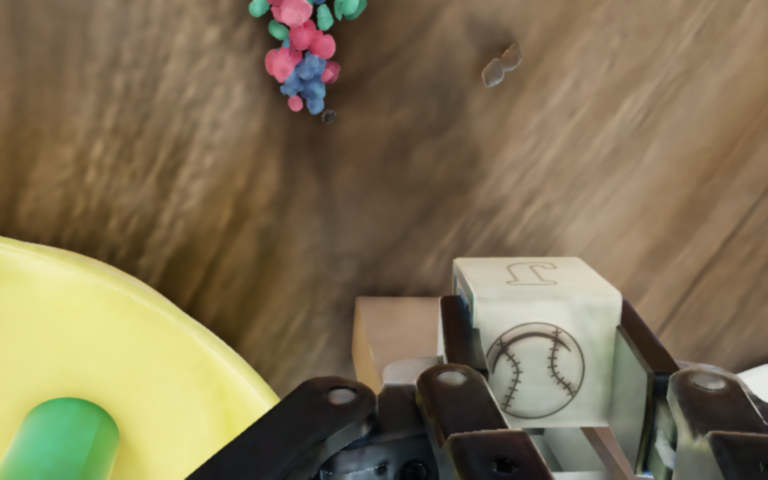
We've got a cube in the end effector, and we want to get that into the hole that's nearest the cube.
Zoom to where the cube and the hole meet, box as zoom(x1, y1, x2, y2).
zoom(390, 160, 710, 480)
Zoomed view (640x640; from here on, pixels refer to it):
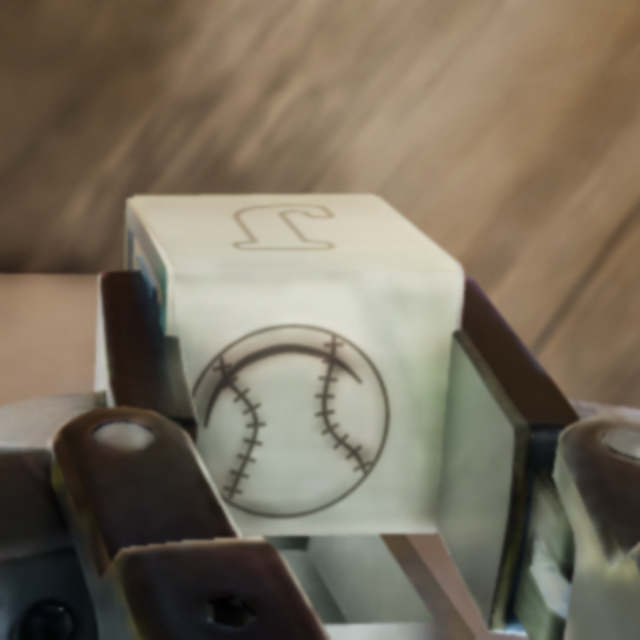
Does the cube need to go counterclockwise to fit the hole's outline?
Yes
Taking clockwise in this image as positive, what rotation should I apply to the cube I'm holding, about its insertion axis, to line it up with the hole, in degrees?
-6°
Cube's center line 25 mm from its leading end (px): (279, 269)
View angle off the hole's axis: 57 deg
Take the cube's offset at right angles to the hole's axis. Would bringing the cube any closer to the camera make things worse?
No
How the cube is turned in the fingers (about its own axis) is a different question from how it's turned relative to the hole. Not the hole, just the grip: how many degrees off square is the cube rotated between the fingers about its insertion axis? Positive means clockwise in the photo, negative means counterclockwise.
-3°
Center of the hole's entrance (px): (238, 531)
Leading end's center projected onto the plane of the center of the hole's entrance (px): (262, 515)
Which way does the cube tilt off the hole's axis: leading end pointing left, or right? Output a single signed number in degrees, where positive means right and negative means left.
6
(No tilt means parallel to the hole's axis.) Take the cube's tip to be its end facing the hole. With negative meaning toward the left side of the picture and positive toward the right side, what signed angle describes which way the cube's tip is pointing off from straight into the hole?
+6°
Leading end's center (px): (268, 478)
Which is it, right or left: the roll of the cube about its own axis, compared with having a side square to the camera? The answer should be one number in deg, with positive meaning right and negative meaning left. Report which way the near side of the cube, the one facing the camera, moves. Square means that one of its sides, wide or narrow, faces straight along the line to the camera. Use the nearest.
14
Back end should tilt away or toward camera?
toward
